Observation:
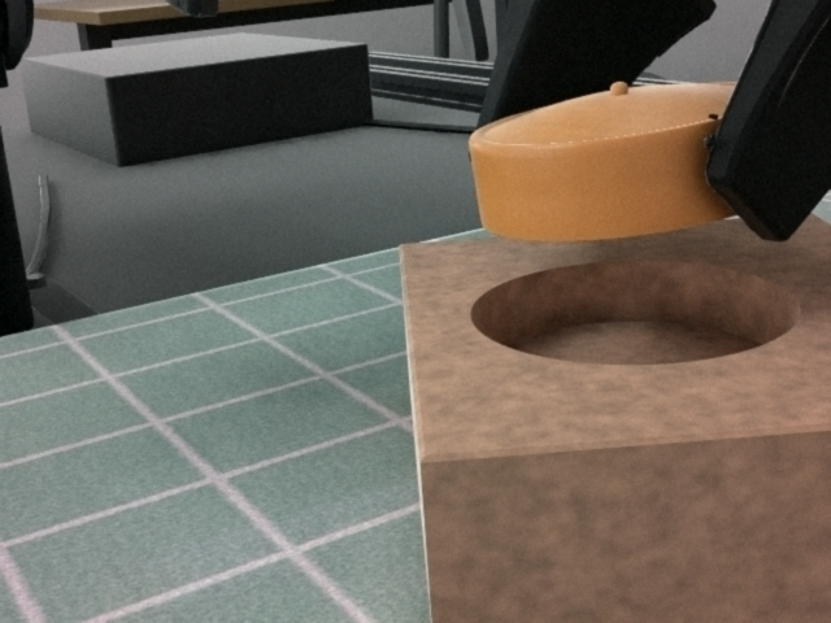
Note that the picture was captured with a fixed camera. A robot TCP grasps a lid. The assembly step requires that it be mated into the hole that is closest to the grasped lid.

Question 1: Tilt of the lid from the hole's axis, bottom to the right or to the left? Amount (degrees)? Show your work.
Bottom at (632, 199)
20 mm back along its center line: (620, 100)
If it were straight, that would be at (631, 100)
The difference has a component of 11.1 px to the left
At about 5.17 px/mm, that's 11.1 / 5.17 = 2.1 mm
Its top leans asin(2.1 / 20) = 6° that way, so its bottom points to the right
Final answer: right, 6°
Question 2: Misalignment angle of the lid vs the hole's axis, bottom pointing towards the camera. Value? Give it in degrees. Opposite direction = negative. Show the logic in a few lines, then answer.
If it were straight, the lid would be seen about 77° from end-on
It's seen about 78° from end-on
Its top leans 78 - 77 = 1° further from the camera, so its bottom points nearer to the camera
Final answer: 1
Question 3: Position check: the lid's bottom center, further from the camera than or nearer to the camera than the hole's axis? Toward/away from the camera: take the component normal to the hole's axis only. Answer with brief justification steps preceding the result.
Bottom at (632, 199), hole at (631, 306)
Gap along the axis ≈ 18.1 mm
Pushed straight in, it lands at (633, 285)
Its miss has a component of 21.1 px further from the camera
Scale that way ≈ 1.54 px/mm
Offset = 21.1 / 1.54 = 13.7 mm
Final answer: further
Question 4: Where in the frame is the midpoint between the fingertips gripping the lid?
(604, 188)
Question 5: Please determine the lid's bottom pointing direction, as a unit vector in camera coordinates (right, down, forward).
[0.17, 0.95, 0.28]
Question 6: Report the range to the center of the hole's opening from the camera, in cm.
23.1 cm
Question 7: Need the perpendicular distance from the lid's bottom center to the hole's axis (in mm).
13.8 mm
